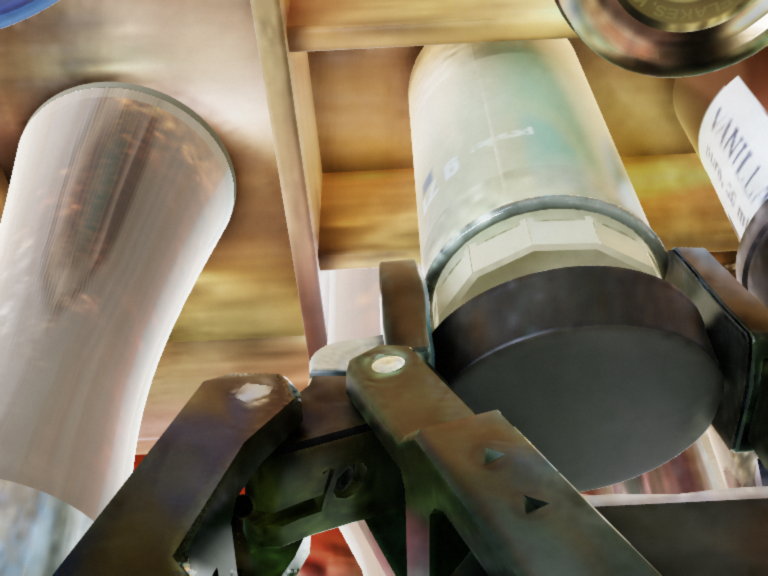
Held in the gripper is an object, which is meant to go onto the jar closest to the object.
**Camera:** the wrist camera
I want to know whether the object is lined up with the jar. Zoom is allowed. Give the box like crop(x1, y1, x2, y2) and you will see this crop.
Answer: crop(338, 80, 768, 510)
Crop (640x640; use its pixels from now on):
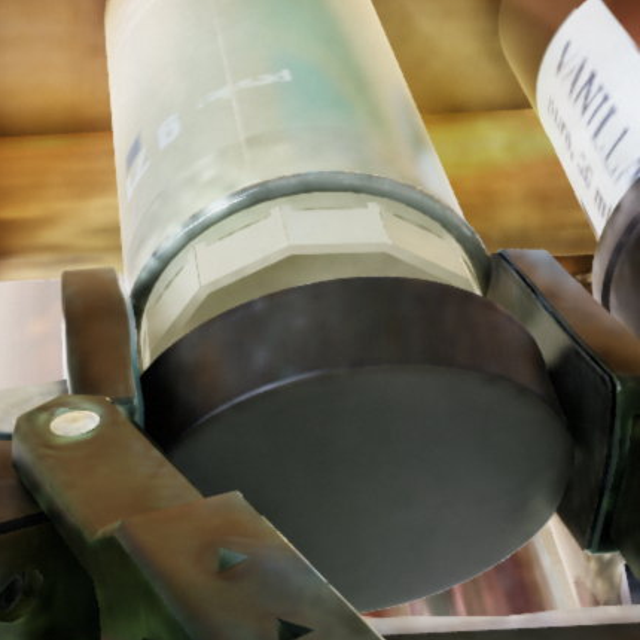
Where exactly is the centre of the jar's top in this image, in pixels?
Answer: (320, 381)
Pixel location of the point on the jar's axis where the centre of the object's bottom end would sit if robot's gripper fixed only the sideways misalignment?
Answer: (334, 437)
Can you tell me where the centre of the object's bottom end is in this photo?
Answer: (328, 423)
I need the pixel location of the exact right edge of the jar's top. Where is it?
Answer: (500, 341)
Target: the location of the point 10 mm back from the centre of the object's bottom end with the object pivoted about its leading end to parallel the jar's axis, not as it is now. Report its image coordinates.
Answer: (343, 486)
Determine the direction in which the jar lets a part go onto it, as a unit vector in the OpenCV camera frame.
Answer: [-0.01, -0.64, 0.77]
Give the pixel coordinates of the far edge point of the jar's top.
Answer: (348, 496)
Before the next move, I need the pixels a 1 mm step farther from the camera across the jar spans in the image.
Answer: 5.8
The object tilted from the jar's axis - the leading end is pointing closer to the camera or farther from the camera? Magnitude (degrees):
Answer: 8.5° closer
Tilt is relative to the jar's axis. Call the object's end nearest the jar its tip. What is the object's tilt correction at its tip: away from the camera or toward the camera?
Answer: The tip needs 8.5° away from the camera.
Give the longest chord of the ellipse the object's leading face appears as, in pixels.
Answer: 436
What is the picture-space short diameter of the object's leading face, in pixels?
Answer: 253
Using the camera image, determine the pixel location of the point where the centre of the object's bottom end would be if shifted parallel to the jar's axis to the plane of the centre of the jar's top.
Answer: (314, 367)
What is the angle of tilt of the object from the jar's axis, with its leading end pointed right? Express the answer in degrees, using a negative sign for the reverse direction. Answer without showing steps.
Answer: -0.2
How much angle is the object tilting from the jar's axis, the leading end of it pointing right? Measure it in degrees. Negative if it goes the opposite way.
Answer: -0.2
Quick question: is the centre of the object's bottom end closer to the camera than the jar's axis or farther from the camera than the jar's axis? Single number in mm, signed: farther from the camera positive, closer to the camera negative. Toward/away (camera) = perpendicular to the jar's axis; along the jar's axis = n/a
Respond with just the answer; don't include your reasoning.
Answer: -3
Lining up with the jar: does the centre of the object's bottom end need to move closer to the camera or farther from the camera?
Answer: Farther
